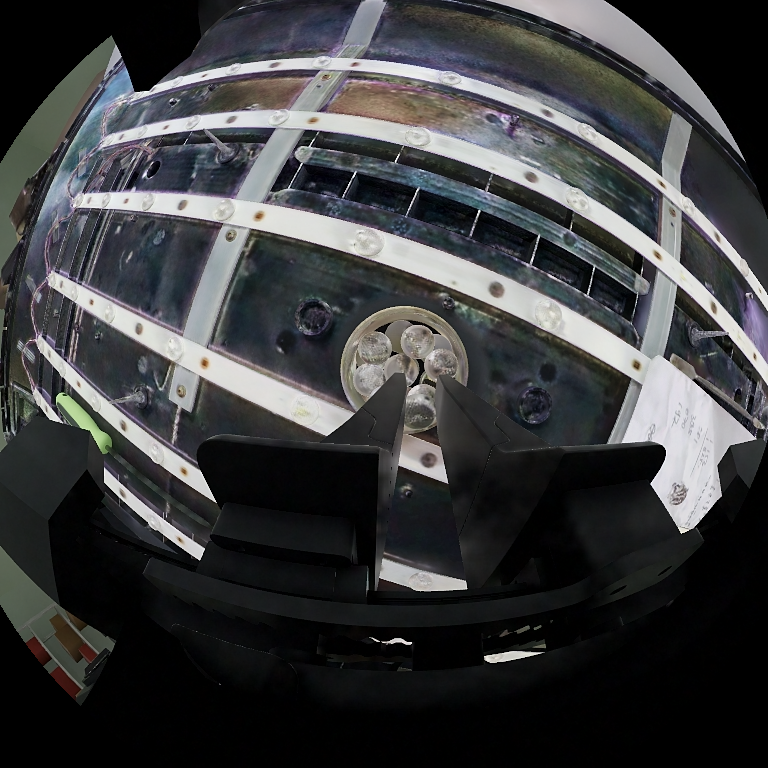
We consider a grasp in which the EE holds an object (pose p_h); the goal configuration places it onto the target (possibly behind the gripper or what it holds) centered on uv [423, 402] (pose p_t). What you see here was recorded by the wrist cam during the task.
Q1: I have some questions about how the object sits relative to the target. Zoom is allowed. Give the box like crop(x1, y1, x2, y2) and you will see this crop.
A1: crop(360, 360, 460, 460)
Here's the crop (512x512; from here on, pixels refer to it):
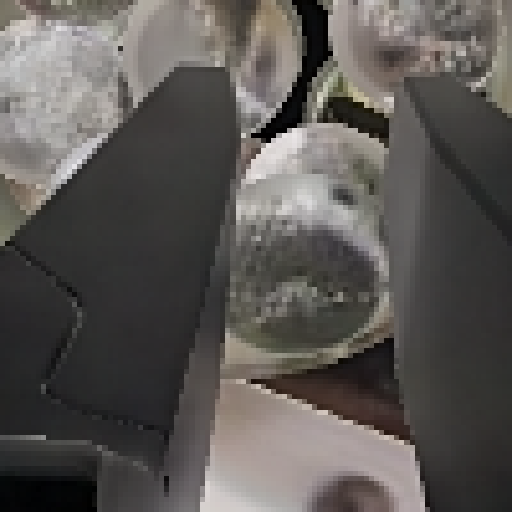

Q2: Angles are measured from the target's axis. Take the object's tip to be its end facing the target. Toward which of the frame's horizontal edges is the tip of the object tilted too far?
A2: Toward the top edge

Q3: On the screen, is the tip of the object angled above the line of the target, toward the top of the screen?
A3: Yes

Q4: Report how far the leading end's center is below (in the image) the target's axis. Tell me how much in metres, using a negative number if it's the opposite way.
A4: 0.0006

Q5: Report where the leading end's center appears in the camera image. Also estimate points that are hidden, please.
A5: (295, 260)

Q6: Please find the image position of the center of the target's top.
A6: (325, 215)

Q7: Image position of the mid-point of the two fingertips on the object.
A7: (300, 136)

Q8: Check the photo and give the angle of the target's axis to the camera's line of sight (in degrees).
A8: 9°

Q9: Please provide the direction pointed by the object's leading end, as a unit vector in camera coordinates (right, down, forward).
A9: [0.04, -0.42, 0.91]

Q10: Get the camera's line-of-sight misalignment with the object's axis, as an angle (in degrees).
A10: 30°

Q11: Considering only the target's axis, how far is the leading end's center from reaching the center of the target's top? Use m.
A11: Hard to tell when looking along the axis: probably 0.0130 to 0.0280 m. A side view would help.

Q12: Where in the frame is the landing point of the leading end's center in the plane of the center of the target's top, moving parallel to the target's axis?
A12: (292, 222)
